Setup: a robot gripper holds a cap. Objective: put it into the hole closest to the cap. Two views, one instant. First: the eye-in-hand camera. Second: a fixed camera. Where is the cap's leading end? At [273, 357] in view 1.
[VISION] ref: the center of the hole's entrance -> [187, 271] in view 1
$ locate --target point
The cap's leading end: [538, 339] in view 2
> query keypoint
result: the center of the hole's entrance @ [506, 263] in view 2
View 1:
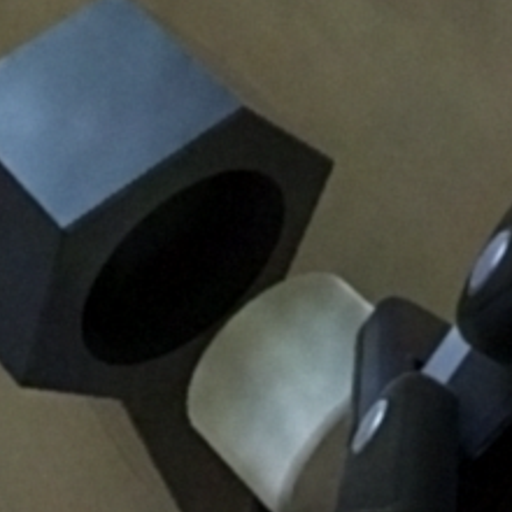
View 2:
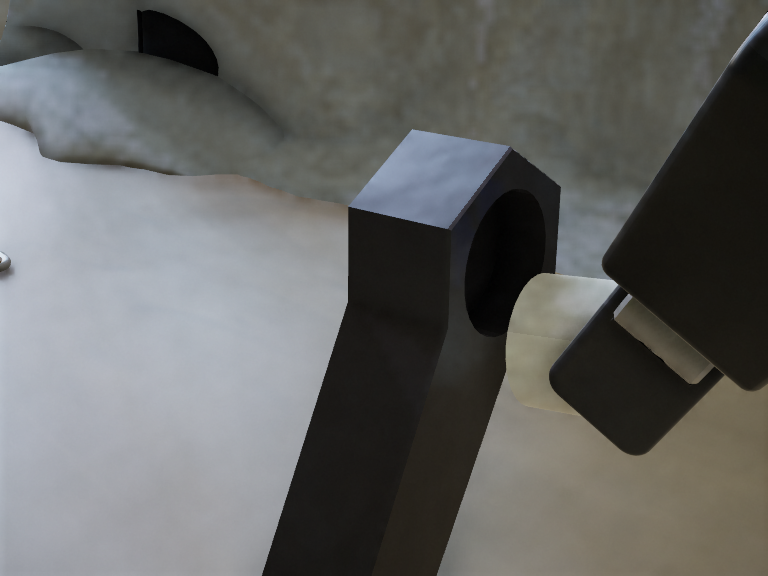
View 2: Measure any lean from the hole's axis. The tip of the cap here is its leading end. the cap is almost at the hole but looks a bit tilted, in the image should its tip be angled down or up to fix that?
its tip should be angled up.

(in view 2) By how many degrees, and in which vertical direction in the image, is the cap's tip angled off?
7° down

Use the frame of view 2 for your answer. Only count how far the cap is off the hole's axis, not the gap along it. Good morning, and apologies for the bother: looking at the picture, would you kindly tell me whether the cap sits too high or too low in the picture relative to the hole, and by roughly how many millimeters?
Too low, by 12.8 mm

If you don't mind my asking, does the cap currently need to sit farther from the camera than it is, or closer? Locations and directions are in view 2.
closer

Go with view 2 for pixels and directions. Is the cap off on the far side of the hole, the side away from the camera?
Yes
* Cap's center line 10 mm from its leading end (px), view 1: [323, 407]
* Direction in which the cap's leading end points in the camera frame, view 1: [-0.64, -0.59, 0.48]
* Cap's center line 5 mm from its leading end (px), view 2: [562, 343]
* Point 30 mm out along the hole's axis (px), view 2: [647, 297]
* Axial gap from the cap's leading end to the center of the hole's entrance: 9.9 mm
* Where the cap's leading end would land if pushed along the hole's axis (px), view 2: [495, 327]
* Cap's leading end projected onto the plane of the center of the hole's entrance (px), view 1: [224, 306]

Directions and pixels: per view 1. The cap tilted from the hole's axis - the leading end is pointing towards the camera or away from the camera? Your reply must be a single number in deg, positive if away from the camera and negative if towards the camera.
7

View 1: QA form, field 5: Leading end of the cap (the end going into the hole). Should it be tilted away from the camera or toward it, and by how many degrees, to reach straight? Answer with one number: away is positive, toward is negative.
-7°
